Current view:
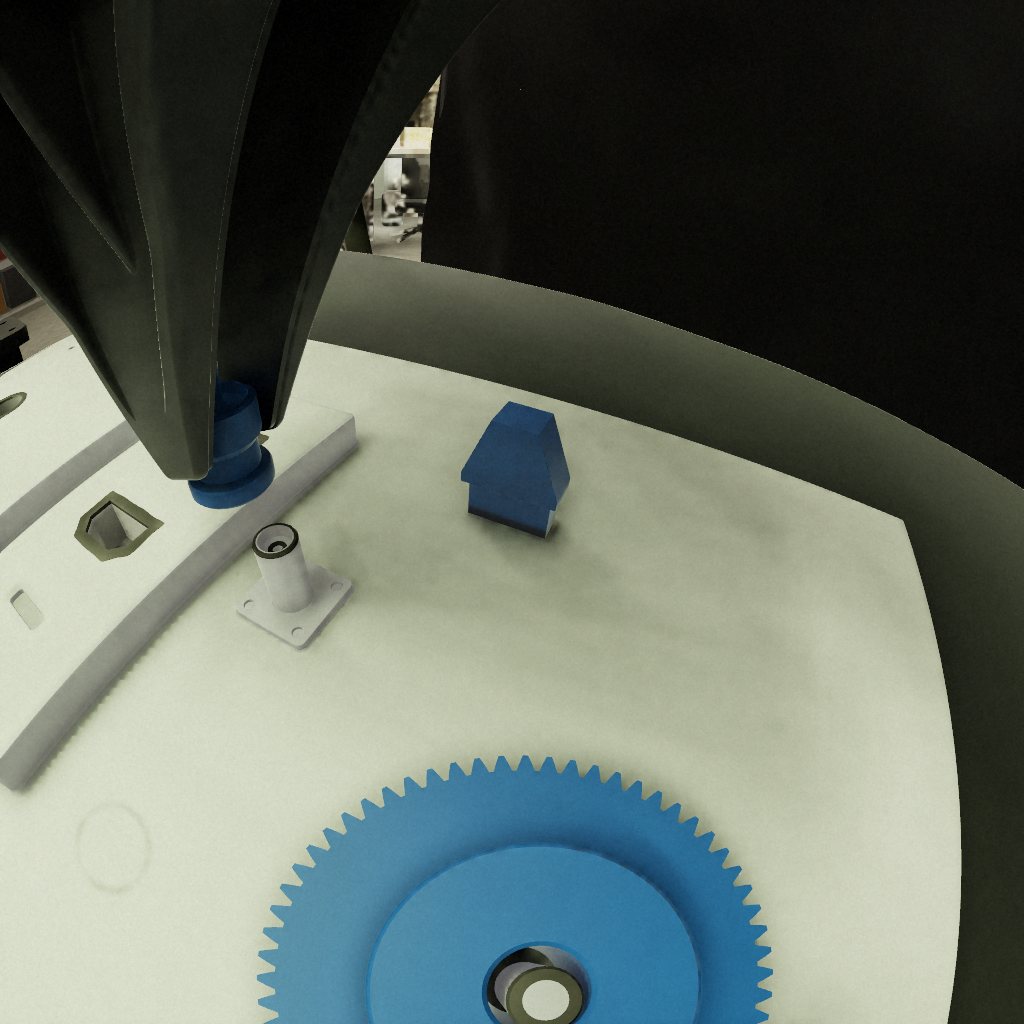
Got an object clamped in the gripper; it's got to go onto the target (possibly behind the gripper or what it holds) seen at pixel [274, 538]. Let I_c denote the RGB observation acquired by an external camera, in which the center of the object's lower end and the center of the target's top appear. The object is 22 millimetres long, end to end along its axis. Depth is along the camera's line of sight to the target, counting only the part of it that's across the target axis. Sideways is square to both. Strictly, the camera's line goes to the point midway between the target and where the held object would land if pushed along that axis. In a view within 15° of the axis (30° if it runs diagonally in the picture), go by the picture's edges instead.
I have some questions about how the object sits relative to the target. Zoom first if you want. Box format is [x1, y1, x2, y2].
[130, 370, 370, 610]
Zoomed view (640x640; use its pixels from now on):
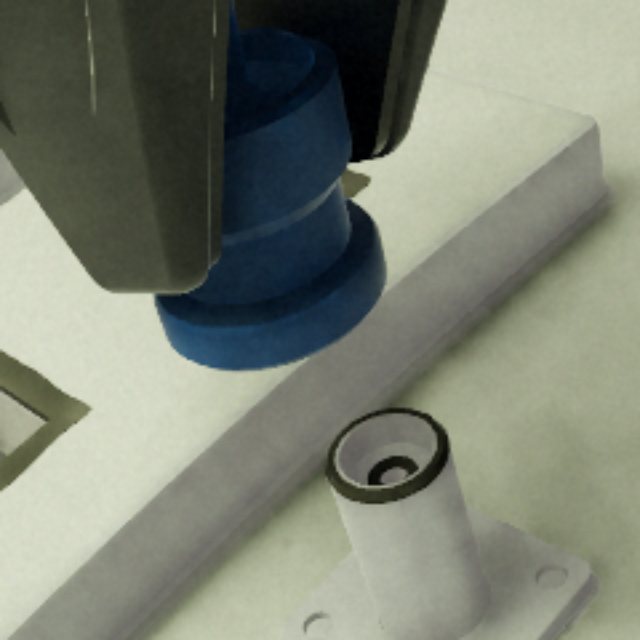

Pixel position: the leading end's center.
[275, 299]

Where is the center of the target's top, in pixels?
[385, 449]

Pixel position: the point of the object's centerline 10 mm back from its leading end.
[238, 159]

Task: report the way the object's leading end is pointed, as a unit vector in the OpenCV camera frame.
[-0.09, 0.77, 0.64]

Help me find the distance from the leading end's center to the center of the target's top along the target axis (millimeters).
9.7 mm

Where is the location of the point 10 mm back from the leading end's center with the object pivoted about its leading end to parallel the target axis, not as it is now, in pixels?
[237, 161]

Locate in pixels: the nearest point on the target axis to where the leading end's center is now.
[351, 330]

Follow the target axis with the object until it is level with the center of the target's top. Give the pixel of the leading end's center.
[312, 416]

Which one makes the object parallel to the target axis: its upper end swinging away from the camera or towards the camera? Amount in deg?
Towards, 1°

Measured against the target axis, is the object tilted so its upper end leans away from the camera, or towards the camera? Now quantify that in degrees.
Away, 1°

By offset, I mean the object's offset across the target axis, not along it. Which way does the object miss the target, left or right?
left

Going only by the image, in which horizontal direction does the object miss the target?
Leftward

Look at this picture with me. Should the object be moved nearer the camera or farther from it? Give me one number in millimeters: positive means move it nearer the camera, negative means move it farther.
+5.4 mm

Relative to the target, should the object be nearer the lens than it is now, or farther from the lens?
Nearer
